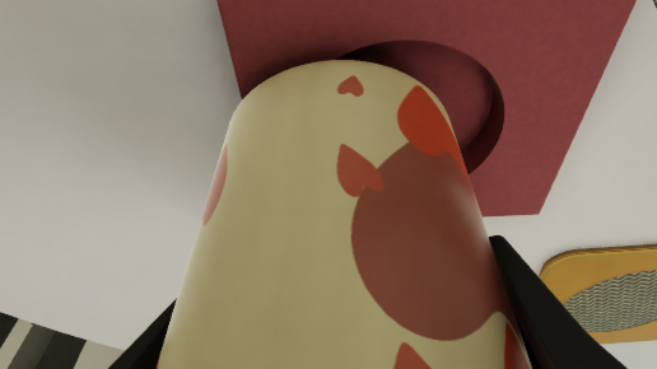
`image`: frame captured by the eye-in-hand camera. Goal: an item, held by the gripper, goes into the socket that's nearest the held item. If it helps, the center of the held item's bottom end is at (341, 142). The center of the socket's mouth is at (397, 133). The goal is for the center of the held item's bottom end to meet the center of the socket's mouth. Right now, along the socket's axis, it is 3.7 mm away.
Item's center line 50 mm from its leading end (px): (344, 281)
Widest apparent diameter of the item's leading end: 215 px
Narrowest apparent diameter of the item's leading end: 143 px
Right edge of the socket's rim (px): (503, 124)
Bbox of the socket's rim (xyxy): [289, 40, 504, 200]
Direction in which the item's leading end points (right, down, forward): [-0.05, -0.67, 0.74]
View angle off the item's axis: 49°
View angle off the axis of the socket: 44°
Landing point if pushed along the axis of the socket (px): (341, 135)
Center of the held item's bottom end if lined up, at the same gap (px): (398, 140)

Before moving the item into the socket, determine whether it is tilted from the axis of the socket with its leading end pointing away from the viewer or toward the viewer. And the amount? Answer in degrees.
Toward, 5°

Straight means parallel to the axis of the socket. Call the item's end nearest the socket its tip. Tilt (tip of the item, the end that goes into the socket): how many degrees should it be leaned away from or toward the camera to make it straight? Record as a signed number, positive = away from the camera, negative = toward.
5°

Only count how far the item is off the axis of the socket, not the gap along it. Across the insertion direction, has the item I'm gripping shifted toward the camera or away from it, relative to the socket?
It has shifted toward the camera.

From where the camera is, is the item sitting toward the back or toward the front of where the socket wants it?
front

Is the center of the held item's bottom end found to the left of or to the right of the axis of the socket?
Left

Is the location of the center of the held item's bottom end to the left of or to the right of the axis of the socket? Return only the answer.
Left
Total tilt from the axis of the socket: 5°
